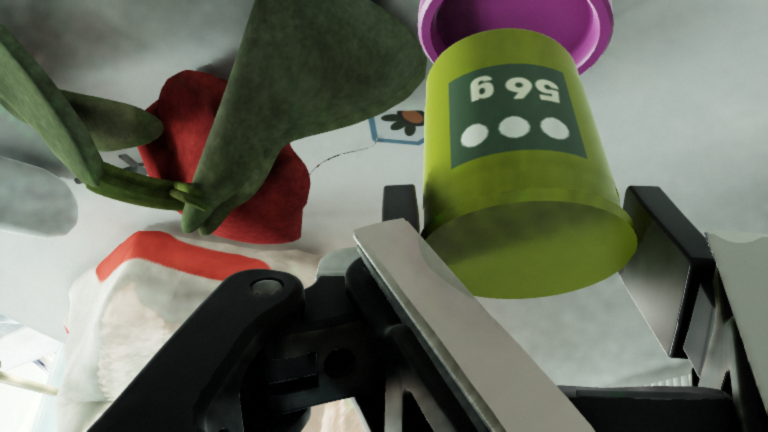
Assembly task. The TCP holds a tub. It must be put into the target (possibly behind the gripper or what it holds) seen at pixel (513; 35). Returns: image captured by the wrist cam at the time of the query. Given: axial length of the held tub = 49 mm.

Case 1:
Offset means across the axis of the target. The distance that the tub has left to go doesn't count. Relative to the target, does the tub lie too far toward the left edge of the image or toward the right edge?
It lies too far toward the left edge.

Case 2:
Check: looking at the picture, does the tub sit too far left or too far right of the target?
Too far left

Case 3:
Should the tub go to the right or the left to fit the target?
It should go to the right.

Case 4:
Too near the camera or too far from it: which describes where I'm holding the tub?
Too near the camera.

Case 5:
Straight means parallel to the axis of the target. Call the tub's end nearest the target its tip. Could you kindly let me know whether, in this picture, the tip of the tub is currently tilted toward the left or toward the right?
The tip is tilted toward the left.

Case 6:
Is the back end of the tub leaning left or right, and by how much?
Right, 6°

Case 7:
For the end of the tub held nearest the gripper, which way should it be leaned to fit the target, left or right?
left
